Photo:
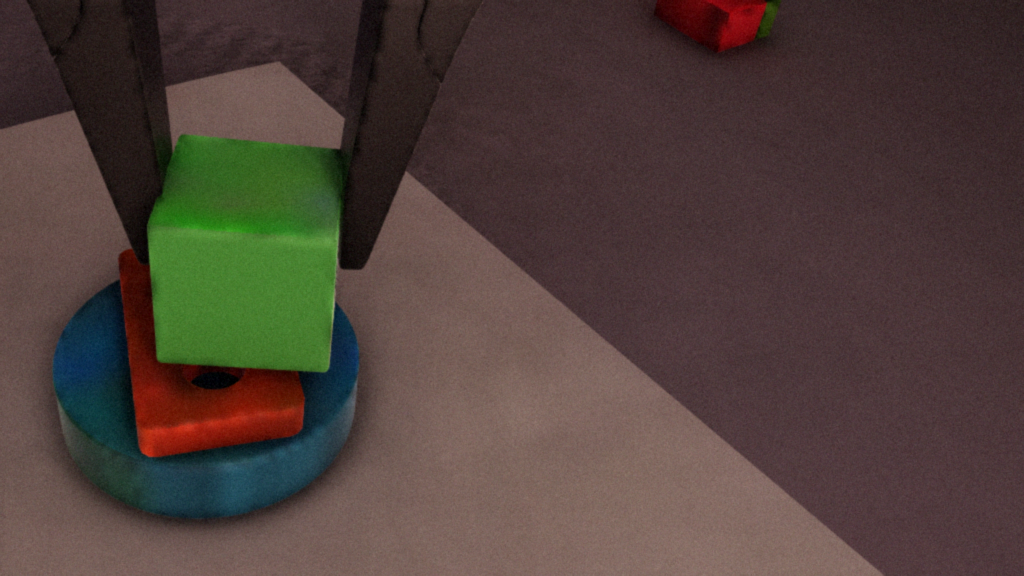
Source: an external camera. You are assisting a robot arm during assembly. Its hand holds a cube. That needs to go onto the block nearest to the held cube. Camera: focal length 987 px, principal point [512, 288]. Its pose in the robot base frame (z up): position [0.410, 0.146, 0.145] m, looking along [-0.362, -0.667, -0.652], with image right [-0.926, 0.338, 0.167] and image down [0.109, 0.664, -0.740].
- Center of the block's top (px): [206, 322]
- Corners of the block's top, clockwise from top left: [115, 248], [262, 235], [309, 406], [136, 432]
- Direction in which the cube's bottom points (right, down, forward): [-0.16, 0.79, 0.60]
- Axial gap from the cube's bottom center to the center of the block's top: 1.3 mm
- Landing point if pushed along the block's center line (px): [253, 321]
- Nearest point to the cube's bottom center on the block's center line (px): [206, 317]
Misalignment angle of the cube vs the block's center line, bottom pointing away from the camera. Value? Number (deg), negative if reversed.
-4
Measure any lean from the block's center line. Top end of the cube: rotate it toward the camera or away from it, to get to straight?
Toward
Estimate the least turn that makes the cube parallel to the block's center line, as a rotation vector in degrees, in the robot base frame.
[-4, 1, 0]
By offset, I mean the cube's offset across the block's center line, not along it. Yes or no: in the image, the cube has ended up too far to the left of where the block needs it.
No
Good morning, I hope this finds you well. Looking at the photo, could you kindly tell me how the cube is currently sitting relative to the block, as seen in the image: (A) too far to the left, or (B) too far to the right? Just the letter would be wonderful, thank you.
B
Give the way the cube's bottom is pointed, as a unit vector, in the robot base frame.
[0.02, 0.07, -1.00]
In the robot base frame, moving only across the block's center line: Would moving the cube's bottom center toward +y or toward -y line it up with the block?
-y
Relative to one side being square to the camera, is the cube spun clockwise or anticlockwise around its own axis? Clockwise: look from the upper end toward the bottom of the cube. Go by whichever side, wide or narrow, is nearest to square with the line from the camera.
Clockwise
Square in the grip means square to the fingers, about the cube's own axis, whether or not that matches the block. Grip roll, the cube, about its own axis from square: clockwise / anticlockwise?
Clockwise
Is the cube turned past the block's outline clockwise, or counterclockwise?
clockwise
